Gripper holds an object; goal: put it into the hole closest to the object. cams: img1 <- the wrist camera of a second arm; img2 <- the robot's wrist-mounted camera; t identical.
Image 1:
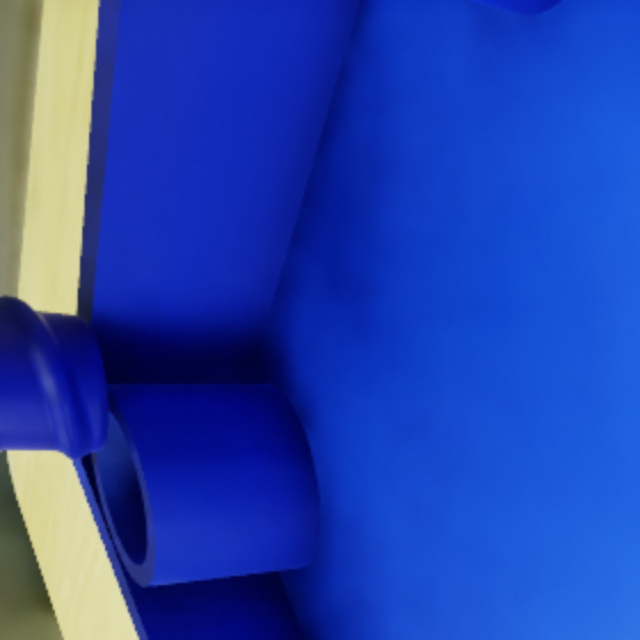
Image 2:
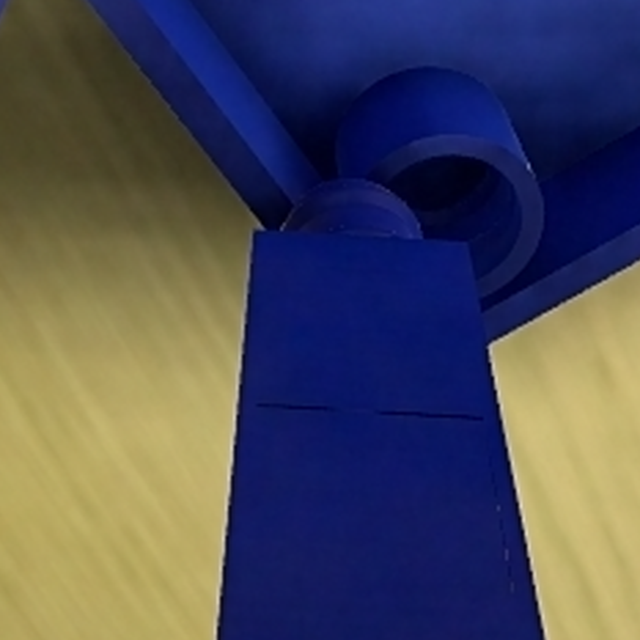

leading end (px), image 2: (349, 232)
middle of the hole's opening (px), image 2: (446, 222)
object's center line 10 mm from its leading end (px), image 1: (12, 381)
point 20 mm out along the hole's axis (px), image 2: (468, 295)
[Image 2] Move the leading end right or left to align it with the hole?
right
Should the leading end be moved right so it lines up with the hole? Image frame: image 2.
yes
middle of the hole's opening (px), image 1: (120, 488)
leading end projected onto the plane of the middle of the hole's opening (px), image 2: (348, 229)
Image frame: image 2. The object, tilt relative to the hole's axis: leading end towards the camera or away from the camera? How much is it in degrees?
away, 1°
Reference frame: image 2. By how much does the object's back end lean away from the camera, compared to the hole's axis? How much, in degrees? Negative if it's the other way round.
-1
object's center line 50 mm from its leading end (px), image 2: (357, 447)
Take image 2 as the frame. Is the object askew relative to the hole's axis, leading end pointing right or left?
right
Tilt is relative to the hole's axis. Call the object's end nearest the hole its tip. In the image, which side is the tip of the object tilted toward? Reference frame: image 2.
Right
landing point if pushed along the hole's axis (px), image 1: (96, 386)
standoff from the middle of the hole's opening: 1 mm
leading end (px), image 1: (90, 386)
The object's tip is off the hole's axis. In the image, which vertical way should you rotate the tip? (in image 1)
Up
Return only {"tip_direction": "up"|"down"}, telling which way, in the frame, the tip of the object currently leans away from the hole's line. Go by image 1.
{"tip_direction": "down"}
